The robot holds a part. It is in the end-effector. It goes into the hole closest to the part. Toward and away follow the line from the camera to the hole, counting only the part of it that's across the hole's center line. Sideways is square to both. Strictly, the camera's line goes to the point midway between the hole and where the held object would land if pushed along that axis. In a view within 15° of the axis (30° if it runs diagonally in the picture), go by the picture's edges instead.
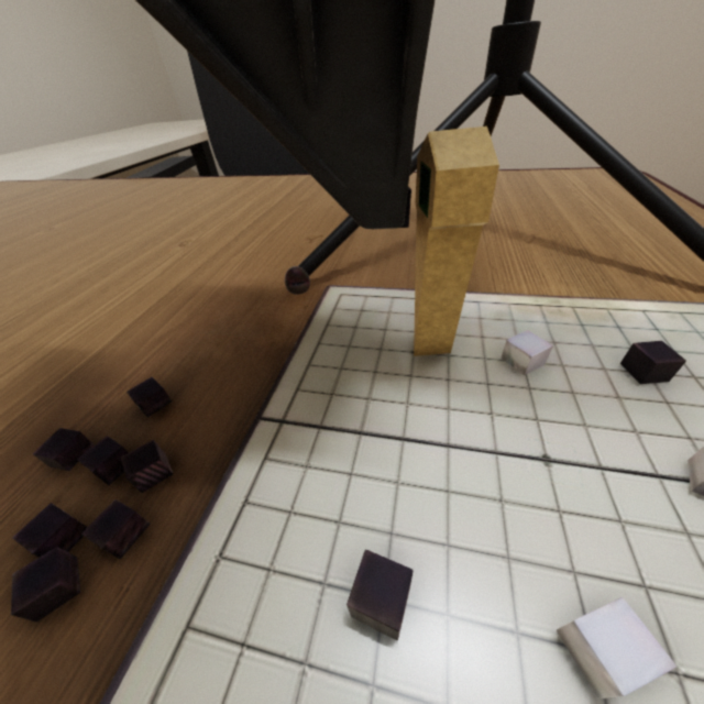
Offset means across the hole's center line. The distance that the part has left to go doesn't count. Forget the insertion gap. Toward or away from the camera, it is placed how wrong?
Too far away from the camera
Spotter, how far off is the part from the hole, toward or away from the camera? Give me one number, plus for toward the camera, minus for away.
-3 mm
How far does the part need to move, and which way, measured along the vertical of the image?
4 mm toward the top
